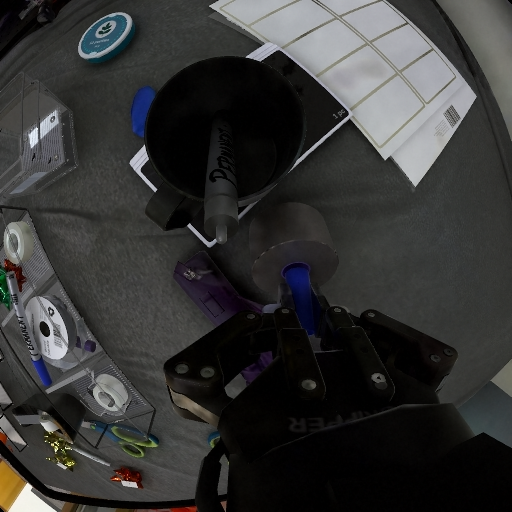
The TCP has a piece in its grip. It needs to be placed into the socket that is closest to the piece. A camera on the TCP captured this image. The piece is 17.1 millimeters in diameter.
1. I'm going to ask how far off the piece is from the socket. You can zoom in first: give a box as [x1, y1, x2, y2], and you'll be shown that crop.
[250, 230, 360, 340]
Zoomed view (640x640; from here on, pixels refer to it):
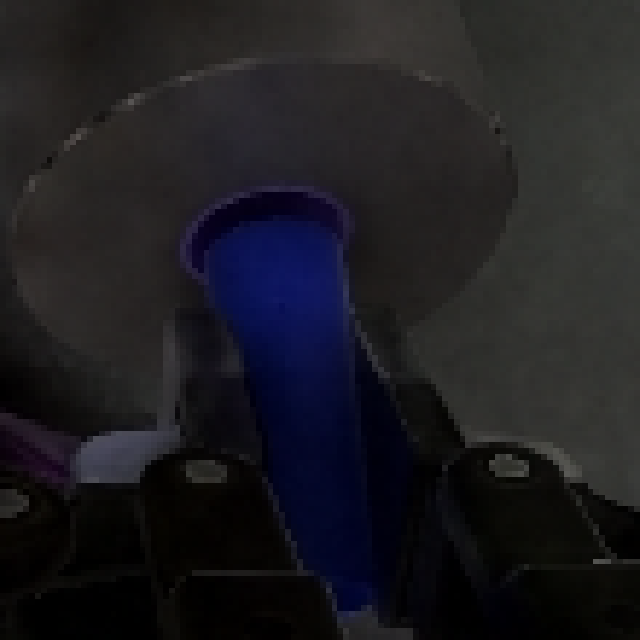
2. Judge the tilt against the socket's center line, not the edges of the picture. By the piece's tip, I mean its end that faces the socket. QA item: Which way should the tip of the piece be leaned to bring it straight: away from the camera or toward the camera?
The tip should be leaned 4° away from the camera.
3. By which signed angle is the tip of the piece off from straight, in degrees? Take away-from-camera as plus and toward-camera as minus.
-4°
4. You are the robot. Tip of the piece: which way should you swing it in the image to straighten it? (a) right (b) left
b
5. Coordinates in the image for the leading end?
[273, 255]
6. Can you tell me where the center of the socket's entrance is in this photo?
[266, 242]
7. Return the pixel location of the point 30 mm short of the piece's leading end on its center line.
[297, 478]
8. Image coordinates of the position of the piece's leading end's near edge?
[265, 217]
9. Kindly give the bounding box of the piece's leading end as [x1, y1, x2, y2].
[204, 216, 341, 291]
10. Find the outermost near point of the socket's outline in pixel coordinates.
[256, 193]
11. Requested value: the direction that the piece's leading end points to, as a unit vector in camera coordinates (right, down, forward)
[-0.01, -0.80, 0.60]
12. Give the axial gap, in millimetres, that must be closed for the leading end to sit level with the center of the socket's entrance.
2 mm
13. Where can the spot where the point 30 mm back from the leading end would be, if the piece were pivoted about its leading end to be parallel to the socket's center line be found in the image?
[315, 467]
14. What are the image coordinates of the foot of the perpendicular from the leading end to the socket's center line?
[269, 256]
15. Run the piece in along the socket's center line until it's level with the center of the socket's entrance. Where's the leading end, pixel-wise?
[270, 240]
